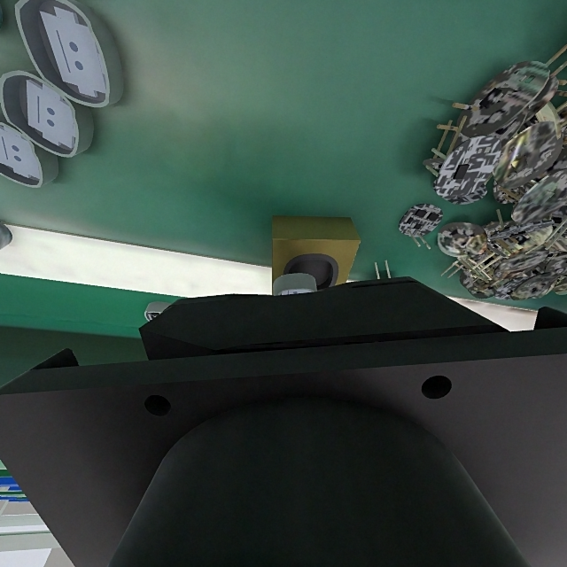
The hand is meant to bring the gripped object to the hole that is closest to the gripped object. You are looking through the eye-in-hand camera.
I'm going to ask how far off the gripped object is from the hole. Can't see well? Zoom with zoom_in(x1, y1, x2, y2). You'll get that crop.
zoom_in(220, 210, 370, 360)
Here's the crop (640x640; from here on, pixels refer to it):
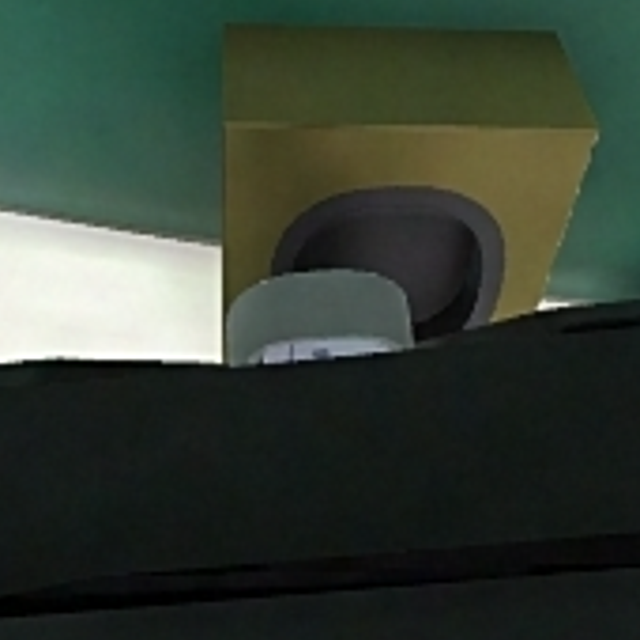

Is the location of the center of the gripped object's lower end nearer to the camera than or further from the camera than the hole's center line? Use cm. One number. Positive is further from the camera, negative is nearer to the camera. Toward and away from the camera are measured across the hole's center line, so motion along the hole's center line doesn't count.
-0.6

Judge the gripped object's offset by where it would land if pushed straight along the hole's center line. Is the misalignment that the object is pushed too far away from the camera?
No

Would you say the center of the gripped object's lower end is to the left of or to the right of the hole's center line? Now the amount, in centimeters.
1.1 cm left

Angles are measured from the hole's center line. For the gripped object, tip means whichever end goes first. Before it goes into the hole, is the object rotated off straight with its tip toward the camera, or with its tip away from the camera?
It's rotated with its tip toward the camera.

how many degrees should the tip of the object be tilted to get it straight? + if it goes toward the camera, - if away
-17°
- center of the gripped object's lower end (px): (316, 319)
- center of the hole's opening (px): (385, 290)
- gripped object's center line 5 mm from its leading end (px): (319, 351)
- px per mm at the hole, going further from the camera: 4.7
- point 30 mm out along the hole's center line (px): (411, 453)
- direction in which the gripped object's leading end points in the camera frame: [-0.06, -0.89, 0.45]

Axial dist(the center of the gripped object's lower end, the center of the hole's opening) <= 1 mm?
no
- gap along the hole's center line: 1.0 cm
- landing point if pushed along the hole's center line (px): (312, 271)
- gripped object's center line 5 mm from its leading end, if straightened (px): (318, 345)
